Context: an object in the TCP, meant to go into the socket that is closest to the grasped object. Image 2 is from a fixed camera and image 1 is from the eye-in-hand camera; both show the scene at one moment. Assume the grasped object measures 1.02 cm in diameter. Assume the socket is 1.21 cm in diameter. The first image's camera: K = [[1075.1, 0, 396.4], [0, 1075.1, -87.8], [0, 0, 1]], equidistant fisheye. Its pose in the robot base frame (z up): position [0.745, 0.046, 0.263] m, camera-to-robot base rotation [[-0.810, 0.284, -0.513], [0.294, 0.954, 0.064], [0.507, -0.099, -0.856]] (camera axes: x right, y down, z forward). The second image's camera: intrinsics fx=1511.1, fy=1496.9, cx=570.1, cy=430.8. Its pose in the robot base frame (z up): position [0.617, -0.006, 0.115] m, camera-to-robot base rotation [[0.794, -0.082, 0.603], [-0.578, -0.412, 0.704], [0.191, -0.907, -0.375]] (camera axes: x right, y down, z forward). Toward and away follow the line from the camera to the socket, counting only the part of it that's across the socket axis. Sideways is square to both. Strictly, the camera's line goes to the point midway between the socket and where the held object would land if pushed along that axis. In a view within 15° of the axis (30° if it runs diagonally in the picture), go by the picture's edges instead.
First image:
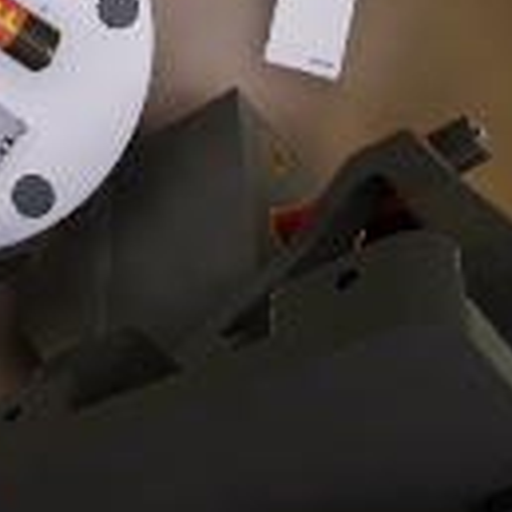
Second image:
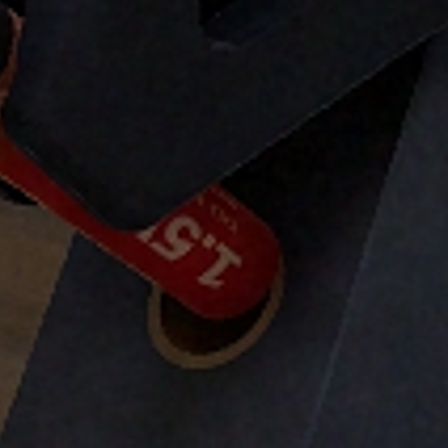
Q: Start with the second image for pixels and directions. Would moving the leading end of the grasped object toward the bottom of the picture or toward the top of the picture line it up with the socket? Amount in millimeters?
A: down, 3 mm
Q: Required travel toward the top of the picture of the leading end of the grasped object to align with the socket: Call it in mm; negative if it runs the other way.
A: -3
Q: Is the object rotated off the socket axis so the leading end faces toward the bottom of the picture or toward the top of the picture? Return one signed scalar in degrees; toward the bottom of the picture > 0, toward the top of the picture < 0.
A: +0.6
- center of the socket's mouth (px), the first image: [290, 238]
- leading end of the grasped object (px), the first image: [288, 240]
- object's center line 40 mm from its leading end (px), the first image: [464, 143]
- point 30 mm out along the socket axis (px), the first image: [419, 166]
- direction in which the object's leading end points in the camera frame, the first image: [-0.85, 0.52, 0.09]
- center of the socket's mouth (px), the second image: [215, 294]
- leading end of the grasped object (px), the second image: [234, 271]
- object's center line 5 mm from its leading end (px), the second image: [202, 246]
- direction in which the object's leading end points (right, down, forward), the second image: [0.37, 0.34, 0.86]
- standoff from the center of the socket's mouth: 0 mm
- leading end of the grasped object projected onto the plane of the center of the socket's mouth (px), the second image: [236, 272]
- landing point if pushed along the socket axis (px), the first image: [286, 241]
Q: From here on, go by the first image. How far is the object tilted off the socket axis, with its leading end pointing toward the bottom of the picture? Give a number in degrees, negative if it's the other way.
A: -0.1
